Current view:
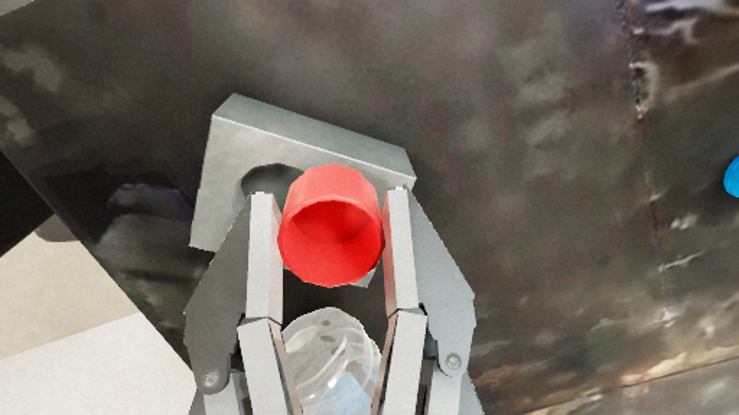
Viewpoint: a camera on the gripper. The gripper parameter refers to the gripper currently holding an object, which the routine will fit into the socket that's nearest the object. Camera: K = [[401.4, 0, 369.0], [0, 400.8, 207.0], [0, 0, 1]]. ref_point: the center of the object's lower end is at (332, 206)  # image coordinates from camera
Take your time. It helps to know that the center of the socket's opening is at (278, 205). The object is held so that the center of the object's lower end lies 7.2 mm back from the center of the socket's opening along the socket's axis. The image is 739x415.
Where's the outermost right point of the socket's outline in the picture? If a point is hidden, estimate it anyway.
(324, 212)

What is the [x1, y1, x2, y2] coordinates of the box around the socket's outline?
[231, 162, 324, 243]

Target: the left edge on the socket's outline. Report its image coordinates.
(231, 198)

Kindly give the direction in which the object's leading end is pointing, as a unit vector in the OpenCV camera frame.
[-0.08, -0.43, 0.90]

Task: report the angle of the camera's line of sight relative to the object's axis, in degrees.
26

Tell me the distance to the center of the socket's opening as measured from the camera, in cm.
16.7 cm

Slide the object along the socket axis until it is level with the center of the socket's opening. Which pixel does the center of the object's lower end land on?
(332, 197)

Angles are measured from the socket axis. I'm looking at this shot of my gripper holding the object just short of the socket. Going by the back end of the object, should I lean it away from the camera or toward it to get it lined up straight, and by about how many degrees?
Away from the camera, 3°

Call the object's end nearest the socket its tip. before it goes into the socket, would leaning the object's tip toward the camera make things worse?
no

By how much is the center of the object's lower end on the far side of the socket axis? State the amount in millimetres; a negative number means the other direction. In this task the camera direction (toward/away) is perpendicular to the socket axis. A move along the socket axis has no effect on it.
-7.2

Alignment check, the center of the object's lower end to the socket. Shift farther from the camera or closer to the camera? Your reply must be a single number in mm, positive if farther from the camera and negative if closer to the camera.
7.2

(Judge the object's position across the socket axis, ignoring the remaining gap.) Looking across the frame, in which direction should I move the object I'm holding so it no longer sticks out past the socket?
To the left.

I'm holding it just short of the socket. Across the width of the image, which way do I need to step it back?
To the left.
